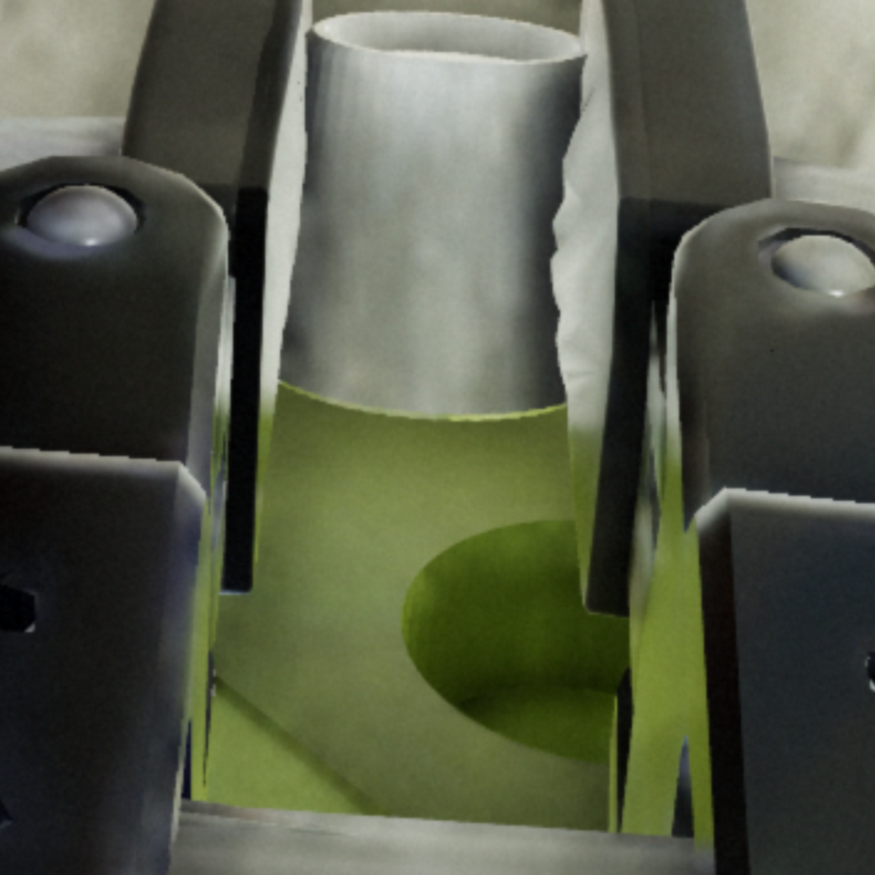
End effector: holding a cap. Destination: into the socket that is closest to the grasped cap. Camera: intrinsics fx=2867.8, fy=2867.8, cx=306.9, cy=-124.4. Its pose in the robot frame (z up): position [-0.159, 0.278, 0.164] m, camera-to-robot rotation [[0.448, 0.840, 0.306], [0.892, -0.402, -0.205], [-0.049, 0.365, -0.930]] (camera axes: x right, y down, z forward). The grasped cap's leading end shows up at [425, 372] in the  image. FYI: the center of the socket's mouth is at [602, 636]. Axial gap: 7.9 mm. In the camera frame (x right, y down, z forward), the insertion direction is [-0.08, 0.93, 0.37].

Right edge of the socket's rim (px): [805, 665]
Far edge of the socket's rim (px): [609, 521]
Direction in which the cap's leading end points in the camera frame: [-0.06, 0.99, 0.12]
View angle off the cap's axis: 74°
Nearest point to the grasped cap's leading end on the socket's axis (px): [620, 503]
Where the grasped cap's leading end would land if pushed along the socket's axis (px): [412, 499]
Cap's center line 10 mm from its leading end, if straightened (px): [443, 204]
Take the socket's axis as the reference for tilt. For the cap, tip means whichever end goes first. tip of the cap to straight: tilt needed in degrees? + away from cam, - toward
+15°
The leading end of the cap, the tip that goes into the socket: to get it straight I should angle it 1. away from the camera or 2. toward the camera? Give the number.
1
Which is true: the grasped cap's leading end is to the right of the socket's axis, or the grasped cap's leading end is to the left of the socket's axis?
Left
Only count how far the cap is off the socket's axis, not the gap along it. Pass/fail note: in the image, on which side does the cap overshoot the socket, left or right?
Left
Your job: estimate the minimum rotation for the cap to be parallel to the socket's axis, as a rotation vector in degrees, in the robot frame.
[8, 13, -2]
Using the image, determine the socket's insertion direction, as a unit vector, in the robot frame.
[0.86, -0.52, 0.00]
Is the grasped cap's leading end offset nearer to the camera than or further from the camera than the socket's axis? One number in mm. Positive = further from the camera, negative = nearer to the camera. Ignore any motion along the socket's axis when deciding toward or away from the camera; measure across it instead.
9.7
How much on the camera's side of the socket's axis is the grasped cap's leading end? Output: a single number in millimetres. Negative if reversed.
-9.7
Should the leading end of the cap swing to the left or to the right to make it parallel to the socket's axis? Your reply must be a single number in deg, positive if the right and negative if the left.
-3
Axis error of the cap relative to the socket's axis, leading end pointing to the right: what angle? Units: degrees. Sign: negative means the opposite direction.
3
